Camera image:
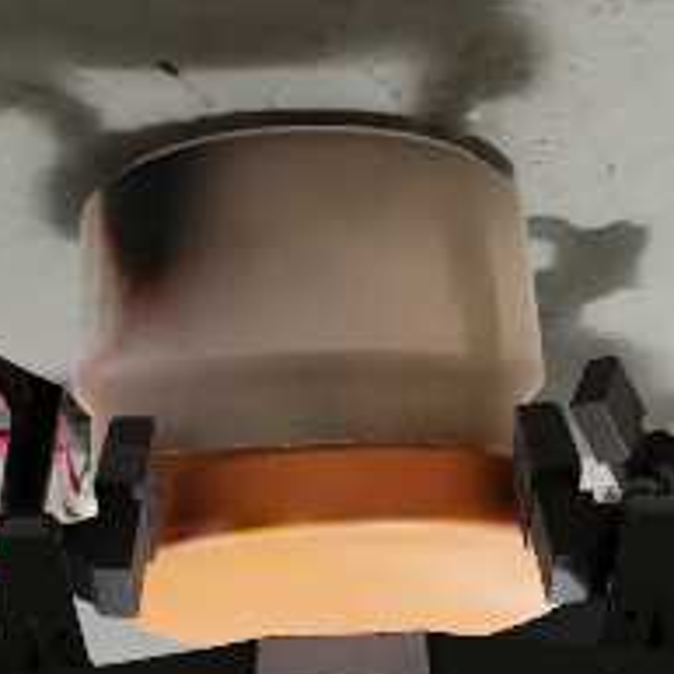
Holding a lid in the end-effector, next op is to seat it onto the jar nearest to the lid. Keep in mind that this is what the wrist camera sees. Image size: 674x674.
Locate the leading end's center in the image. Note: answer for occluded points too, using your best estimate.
[343, 537]

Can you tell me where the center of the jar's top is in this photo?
[311, 479]

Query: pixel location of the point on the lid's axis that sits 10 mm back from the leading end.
[346, 585]

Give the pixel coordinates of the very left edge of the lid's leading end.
[103, 538]

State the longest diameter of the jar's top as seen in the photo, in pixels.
440

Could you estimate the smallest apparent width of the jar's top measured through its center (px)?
65

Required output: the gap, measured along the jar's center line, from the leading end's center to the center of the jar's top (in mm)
12.0

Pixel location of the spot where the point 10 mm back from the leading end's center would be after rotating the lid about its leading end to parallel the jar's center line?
[345, 587]

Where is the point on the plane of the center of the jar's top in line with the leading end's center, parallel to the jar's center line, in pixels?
[341, 478]

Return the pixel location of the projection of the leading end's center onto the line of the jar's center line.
[313, 538]

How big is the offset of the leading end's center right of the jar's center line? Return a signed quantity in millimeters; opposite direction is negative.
+5.7

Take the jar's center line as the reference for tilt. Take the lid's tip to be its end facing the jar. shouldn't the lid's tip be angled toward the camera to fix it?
yes

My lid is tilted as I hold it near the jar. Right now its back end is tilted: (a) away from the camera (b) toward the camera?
b
